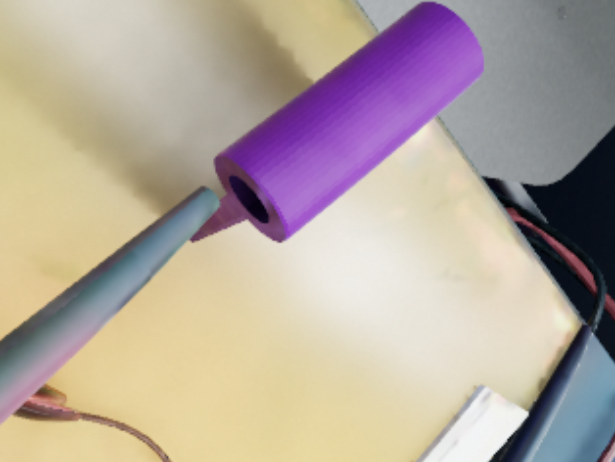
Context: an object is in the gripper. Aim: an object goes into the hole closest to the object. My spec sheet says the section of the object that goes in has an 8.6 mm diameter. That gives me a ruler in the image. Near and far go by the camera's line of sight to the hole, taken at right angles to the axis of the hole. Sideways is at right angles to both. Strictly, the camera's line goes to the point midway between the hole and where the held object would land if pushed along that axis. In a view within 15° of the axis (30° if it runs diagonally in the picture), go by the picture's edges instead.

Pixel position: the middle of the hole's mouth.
[248, 199]

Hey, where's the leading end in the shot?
[209, 197]

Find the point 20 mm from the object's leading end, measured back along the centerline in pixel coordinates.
[134, 264]

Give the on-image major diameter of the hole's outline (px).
61 px

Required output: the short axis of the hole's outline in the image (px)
17 px

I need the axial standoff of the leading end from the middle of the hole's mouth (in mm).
4 mm

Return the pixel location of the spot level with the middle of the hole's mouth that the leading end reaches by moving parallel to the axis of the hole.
[226, 184]

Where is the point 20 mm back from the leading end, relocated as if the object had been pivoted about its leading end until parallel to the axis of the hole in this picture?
[122, 259]

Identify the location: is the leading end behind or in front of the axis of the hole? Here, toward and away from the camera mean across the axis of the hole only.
behind

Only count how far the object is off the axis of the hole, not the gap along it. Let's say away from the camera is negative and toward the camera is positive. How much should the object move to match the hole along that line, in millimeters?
+6 mm

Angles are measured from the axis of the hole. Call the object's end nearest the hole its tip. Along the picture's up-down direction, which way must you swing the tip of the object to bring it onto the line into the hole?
Downward

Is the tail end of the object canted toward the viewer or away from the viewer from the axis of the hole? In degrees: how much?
toward, 13.8°

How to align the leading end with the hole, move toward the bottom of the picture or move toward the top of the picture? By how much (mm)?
down, 5 mm

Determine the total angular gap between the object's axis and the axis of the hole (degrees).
14.8°
